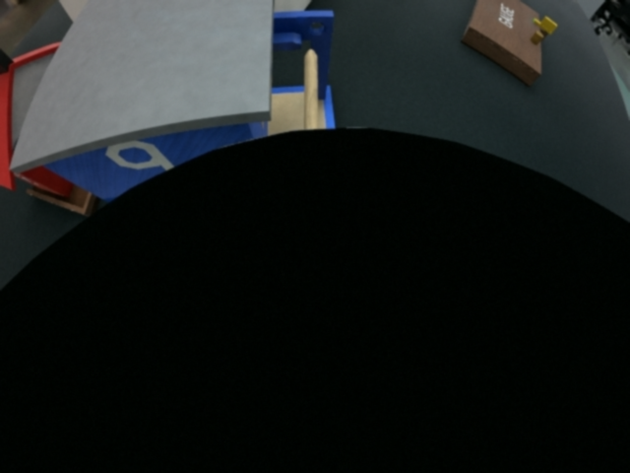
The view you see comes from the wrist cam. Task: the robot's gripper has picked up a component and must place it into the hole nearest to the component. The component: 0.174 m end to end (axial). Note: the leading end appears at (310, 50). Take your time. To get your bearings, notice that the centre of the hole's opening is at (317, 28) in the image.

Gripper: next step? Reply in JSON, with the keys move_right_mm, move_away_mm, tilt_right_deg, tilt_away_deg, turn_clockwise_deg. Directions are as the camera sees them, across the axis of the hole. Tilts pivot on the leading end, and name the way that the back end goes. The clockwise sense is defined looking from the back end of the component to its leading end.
{"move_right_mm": 5.6, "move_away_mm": -1.5, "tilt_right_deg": 4, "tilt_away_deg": -10, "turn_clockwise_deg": 0}
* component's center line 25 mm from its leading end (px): (310, 81)
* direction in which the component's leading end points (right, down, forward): [0.00, -1.00, 0.00]
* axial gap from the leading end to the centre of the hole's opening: 22 mm
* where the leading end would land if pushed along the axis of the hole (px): (309, 31)
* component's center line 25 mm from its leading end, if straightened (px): (313, 77)
